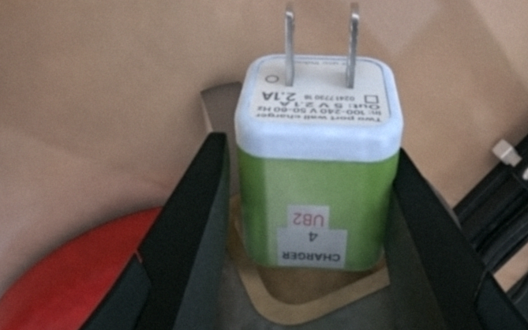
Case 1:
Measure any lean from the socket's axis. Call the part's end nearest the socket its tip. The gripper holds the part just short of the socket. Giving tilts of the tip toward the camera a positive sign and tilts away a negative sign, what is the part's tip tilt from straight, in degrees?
+3.8°
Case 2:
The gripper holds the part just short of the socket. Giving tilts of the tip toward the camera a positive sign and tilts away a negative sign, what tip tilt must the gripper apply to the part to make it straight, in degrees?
-3.8°
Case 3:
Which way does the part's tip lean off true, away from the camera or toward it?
Toward
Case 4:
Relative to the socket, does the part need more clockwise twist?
No.
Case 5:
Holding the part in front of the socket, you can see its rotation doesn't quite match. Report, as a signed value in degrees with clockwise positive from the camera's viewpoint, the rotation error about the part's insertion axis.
+29.0 degrees
